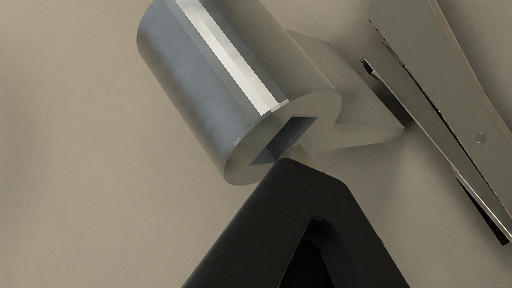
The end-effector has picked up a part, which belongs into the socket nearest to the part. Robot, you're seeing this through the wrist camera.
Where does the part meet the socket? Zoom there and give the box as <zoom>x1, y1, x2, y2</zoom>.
<zoom>210, 80, 360, 230</zoom>
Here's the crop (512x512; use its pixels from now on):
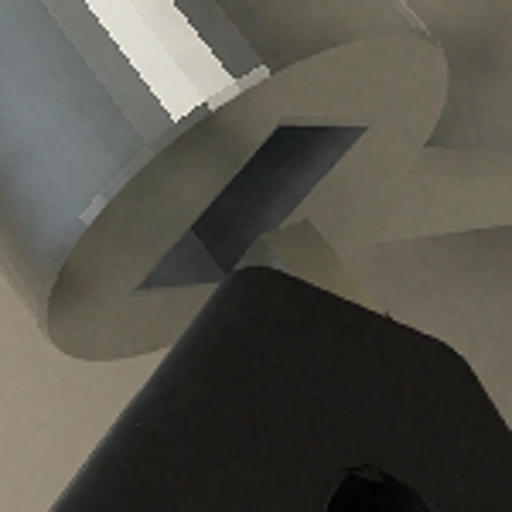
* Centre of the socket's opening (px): (253, 208)
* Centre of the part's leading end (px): (245, 276)
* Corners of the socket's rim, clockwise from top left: (279, 124), (369, 126), (229, 281), (135, 290)
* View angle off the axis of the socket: 68°
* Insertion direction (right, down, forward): [-0.54, -0.74, 0.40]
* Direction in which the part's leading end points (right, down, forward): [-0.60, -0.73, 0.33]
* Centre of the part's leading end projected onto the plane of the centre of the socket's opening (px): (228, 253)
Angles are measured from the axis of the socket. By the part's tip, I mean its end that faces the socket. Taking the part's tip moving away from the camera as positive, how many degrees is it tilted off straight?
-4°
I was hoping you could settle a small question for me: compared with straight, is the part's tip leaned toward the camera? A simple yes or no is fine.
Yes
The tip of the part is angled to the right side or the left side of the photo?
It is angled to the left side.
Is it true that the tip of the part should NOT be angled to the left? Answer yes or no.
yes
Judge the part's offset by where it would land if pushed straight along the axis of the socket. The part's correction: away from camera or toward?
Toward the camera.
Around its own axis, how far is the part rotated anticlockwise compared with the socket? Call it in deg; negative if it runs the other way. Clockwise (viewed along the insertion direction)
11
